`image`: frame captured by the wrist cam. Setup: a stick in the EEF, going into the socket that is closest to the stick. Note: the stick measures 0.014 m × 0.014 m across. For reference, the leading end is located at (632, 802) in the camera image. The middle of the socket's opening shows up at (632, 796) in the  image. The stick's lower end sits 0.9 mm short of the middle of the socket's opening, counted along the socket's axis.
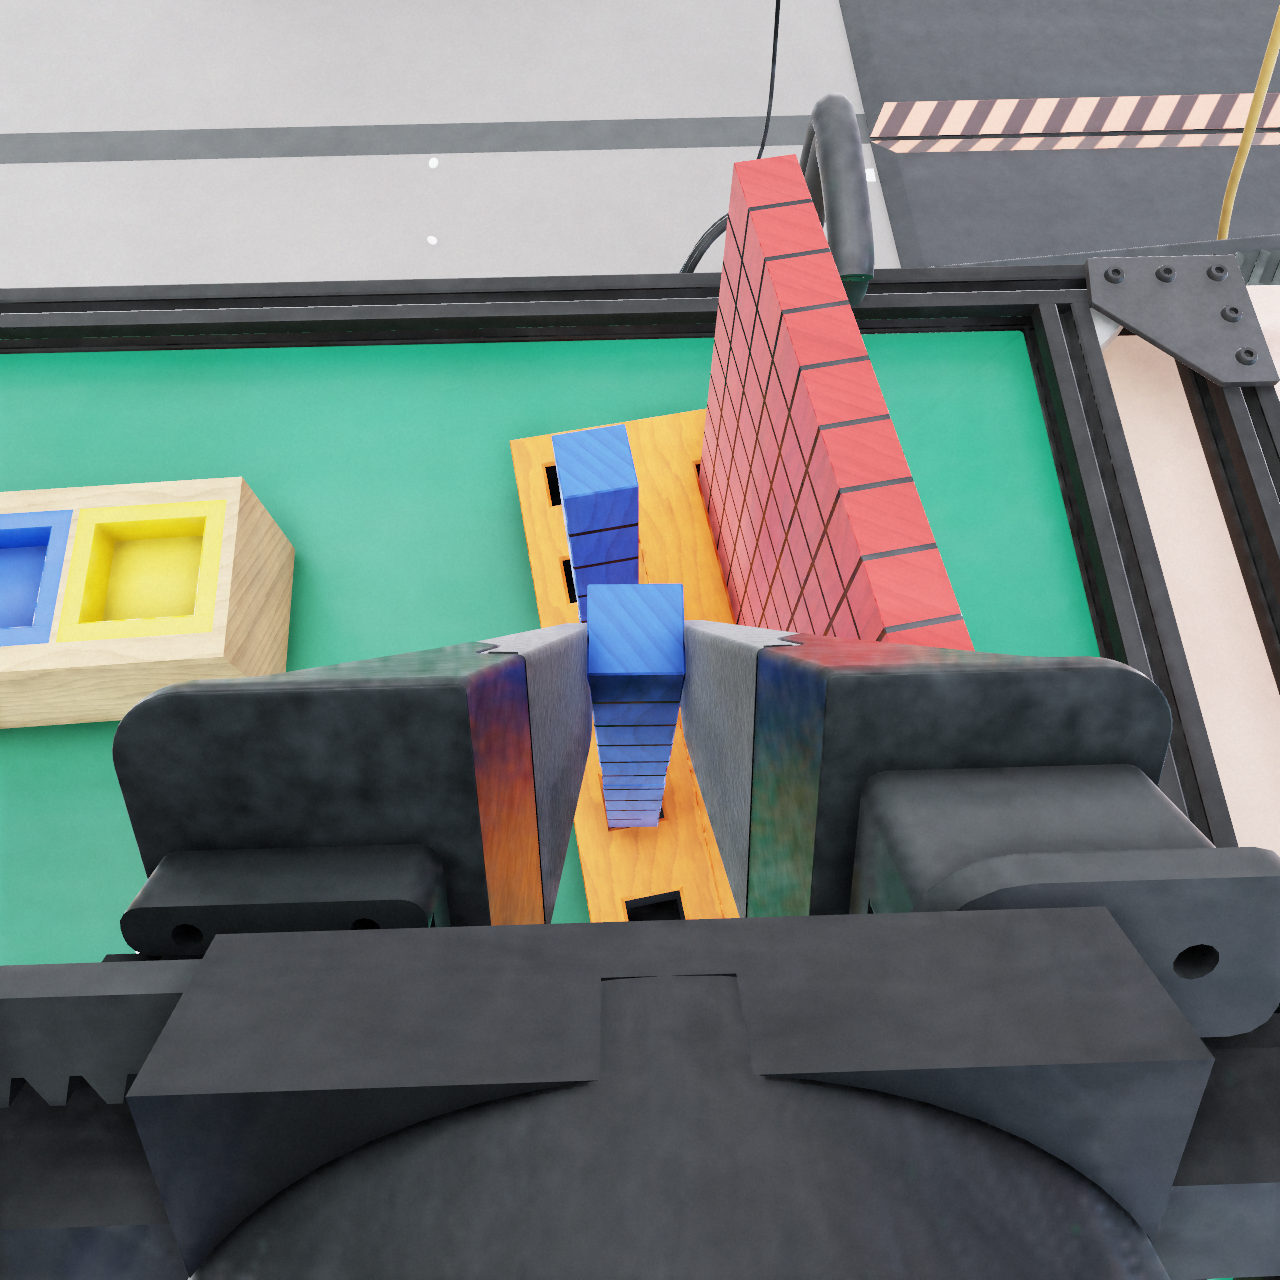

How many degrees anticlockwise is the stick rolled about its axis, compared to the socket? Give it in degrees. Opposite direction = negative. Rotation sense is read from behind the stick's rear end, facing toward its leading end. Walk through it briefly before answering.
Across its leading end, its midline runs from (608, 802) to (657, 802)
Matched to the socket, that would run from (608, 807) to (656, 797)
So it's rolled about 10° clockwise
Answer: -10

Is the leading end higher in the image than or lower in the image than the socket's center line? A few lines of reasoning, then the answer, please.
Leading end at (632, 802), socket at (632, 796)
Gap along the axis ≈ 0.9 mm
Pushed straight in, it lands at (632, 803)
Its miss has a component of 7.2 px toward the bottom of the picture
Scale that way ≈ 3.44 px/mm
Offset = 7.2 / 3.44 = 2.1 mm
Answer: Lower

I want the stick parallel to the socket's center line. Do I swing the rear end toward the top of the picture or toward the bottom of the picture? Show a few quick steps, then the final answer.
Leading end at (632, 802)
50 mm back along its center line: (633, 764)
If it were straight, that would be at (631, 756)
The difference has a component of 8.2 px toward the bottom of the picture
At about 4.13 px/mm, that's 8.2 / 4.13 = 2.0 mm
Its rear end leans asin(2.0 / 50) = 2° that way, so its leading end points toward the top of the picture
Answer: Up

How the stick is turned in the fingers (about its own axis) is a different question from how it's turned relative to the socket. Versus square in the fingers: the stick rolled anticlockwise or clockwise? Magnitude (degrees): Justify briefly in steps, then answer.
Across its leading end, its midline runs from (608, 802) to (657, 802)
Square in the fingers, that would run from (608, 803) to (657, 801)
So it's rolled about 1° clockwise
Answer: Clockwise, 1 degree

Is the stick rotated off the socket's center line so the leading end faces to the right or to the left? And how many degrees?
Left, 1 degree
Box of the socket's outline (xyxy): [599, 763, 666, 829]
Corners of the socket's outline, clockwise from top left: (599, 774), (654, 763), (666, 818), (610, 829)
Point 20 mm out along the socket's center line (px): (632, 779)
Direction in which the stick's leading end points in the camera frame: [-0.01, 0.35, 0.94]
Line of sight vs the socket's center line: 13 degrees
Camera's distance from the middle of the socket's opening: 26.8 cm
